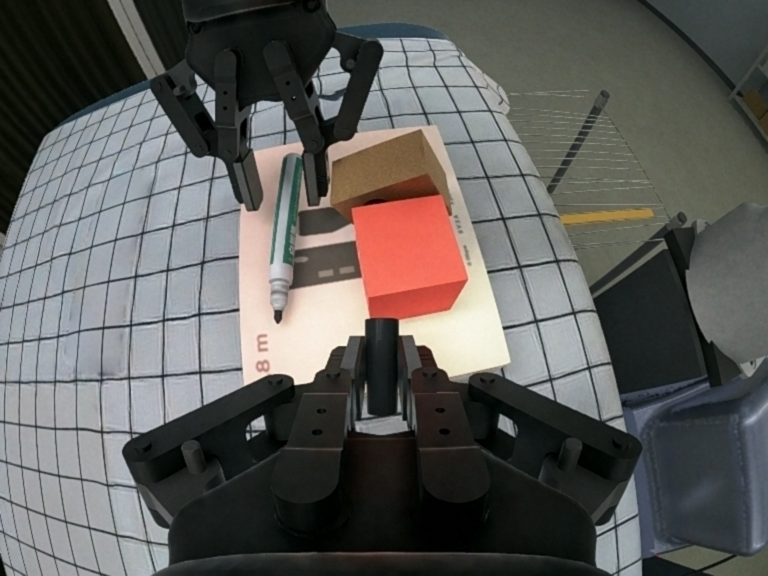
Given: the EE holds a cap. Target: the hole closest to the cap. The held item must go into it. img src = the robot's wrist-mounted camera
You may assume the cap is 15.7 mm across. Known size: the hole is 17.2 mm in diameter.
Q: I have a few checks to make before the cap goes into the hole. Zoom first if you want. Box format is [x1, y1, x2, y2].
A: [170, 60, 520, 410]
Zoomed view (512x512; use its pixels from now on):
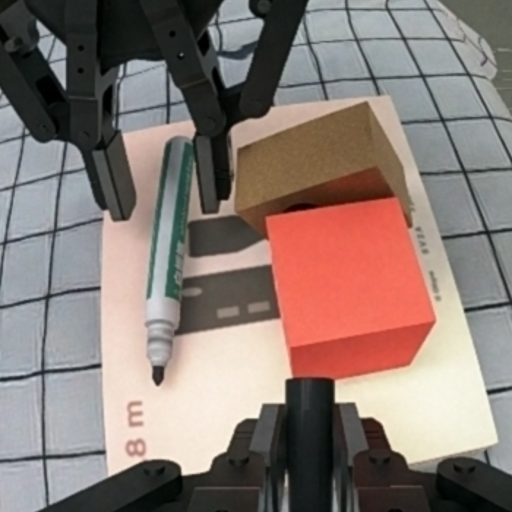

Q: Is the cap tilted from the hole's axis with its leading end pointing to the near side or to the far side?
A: near side

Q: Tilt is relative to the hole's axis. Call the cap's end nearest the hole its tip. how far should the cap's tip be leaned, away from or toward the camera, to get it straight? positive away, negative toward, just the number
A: +9°

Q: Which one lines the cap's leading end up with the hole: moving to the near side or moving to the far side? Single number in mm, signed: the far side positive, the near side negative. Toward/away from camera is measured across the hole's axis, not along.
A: +9.7

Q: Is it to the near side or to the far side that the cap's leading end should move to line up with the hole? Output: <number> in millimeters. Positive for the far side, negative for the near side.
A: +9.7
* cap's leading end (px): [309, 379]
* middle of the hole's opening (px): [303, 216]
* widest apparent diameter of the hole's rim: 44 px
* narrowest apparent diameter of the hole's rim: 25 px
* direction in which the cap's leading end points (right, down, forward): [-0.01, -0.98, 0.21]
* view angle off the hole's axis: 56°
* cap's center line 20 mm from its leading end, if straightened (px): [312, 442]
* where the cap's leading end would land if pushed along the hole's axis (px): [303, 201]
